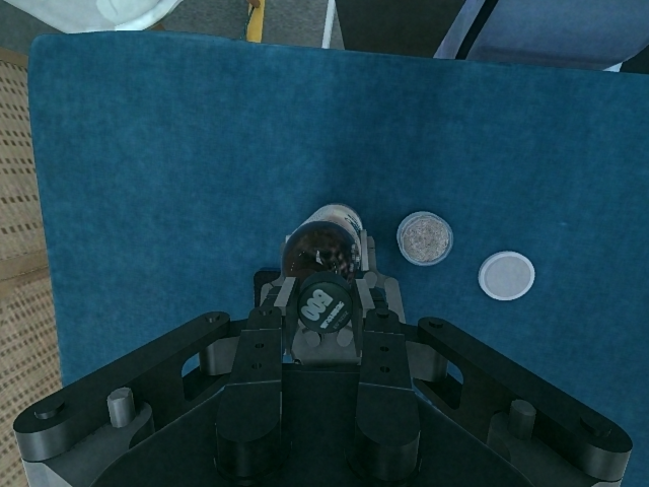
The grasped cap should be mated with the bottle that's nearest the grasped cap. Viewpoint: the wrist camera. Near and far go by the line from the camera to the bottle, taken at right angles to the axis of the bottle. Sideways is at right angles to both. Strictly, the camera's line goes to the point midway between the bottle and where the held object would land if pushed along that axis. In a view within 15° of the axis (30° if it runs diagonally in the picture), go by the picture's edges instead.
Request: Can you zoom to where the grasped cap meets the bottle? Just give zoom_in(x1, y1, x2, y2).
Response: zoom_in(260, 200, 410, 350)
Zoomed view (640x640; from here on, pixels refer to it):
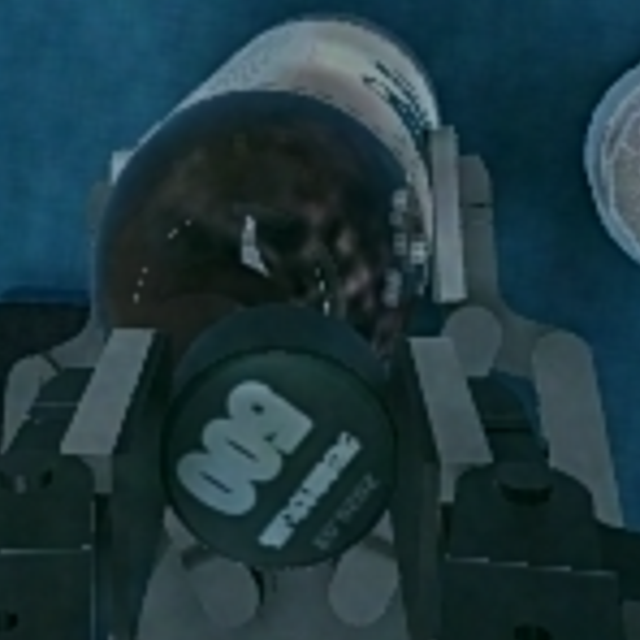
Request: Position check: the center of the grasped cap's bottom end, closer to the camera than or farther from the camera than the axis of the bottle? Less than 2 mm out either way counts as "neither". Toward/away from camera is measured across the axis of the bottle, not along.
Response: Closer
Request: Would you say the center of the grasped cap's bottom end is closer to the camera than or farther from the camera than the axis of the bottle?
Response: Closer
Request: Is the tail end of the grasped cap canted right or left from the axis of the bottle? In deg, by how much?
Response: 6° right
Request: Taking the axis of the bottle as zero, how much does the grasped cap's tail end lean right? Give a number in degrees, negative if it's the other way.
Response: +6
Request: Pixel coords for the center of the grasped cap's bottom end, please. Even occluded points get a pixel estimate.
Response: (280, 408)
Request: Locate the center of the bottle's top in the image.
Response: (205, 367)
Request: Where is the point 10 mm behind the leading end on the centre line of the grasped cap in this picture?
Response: (279, 443)
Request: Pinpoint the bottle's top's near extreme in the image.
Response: (233, 299)
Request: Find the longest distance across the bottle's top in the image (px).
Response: 157
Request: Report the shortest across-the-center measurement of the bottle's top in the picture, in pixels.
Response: 143
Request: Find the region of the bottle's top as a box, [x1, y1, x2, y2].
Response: [128, 292, 283, 439]
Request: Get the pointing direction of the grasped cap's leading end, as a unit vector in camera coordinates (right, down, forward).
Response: [0.02, -0.25, 0.97]
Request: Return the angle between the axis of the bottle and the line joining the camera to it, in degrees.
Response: 25
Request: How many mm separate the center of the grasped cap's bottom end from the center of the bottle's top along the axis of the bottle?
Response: 33 mm
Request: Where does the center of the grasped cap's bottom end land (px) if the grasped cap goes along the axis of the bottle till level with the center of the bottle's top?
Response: (310, 319)
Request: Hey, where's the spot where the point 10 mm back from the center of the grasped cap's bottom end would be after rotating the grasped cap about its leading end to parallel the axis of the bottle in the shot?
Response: (269, 442)
